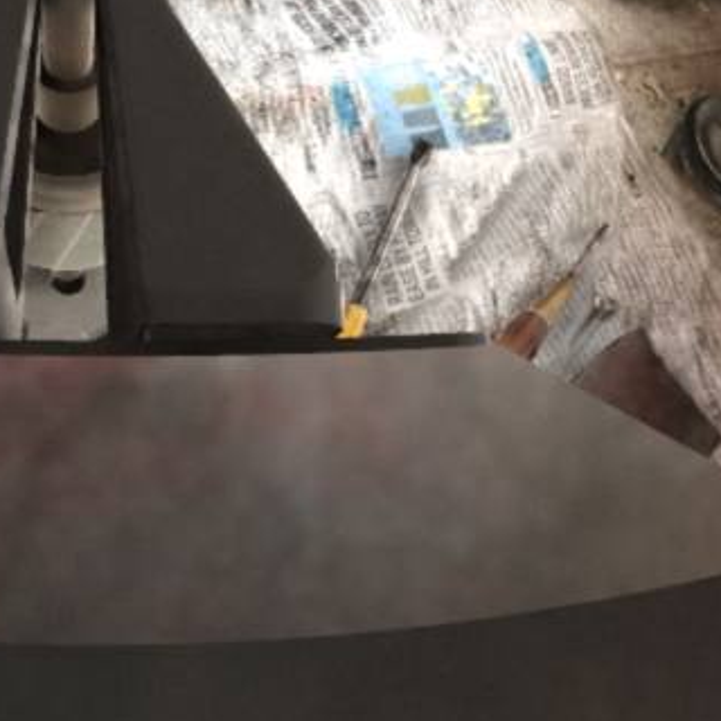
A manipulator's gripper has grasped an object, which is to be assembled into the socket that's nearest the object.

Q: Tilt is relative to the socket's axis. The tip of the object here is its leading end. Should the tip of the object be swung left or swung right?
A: It should be swung left.

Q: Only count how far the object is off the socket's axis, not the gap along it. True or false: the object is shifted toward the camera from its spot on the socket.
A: False

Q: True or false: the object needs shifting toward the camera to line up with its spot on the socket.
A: True
